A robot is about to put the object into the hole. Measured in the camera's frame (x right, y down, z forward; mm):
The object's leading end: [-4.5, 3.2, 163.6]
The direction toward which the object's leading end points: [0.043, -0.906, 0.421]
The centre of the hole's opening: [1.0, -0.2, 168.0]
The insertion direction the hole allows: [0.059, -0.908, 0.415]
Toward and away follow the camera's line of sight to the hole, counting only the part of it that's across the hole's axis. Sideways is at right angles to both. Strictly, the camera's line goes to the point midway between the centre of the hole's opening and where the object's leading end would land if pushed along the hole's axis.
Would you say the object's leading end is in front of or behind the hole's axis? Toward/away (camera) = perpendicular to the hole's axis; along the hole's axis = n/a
in front
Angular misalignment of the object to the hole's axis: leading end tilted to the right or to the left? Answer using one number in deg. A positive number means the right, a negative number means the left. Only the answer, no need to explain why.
-1
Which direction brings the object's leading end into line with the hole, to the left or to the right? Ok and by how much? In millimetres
right, 5.3 mm
